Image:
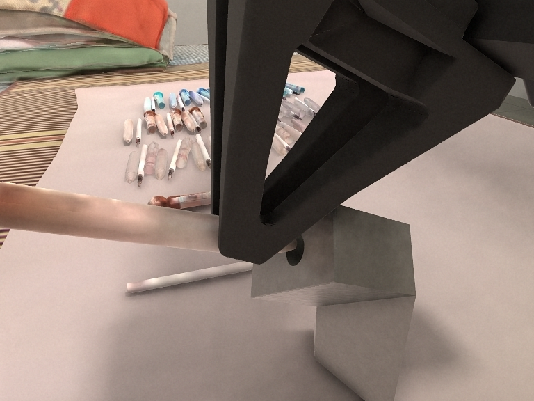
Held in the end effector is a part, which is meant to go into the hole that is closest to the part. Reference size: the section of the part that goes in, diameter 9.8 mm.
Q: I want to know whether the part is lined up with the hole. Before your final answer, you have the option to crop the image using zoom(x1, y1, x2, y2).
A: zoom(160, 190, 310, 340)
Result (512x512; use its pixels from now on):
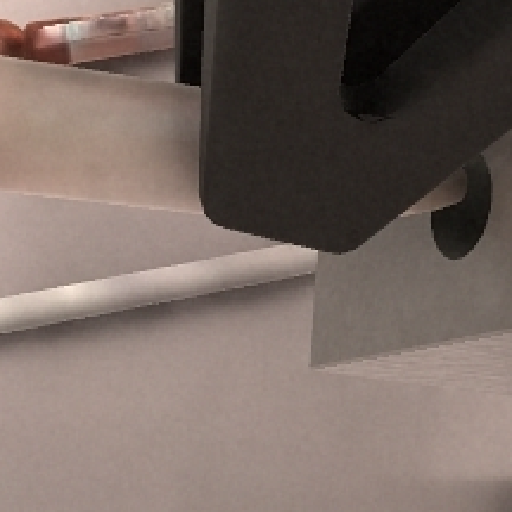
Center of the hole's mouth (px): (460, 204)
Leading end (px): (458, 185)
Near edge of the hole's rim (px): (490, 210)
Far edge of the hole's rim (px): (432, 197)
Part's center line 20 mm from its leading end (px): (265, 159)
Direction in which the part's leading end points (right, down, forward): [0.90, 0.16, 0.41]
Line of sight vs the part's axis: 61 degrees
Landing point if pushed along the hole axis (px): (466, 186)
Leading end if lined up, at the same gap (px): (452, 202)

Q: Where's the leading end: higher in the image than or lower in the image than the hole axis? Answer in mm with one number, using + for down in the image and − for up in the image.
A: -1.7

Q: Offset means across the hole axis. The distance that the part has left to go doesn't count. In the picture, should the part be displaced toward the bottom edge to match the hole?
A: Yes

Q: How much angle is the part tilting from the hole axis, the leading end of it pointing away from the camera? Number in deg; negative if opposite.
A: -2

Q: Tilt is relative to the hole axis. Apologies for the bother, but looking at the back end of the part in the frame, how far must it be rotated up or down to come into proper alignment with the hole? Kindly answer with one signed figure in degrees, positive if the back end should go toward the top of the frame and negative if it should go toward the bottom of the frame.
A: +4°

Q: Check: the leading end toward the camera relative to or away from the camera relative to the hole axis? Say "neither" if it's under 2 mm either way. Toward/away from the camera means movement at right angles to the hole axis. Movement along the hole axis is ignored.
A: neither
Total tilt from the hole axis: 4 degrees
